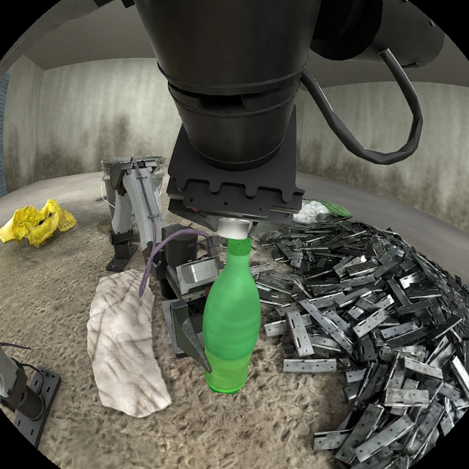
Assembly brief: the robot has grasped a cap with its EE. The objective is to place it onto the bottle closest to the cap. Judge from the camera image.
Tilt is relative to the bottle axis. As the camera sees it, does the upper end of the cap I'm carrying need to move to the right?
No
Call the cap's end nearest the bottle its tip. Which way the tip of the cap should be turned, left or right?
It should be turned to the right.
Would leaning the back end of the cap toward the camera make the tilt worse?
No
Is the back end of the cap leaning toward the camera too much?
No
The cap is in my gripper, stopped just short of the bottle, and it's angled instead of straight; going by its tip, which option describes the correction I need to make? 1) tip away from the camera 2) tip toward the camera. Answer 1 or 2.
1
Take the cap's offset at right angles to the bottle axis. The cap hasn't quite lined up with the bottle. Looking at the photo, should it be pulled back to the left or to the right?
It should be pulled back to the right.
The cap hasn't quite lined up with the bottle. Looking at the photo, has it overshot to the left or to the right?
It has overshot to the left.
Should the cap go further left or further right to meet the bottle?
right
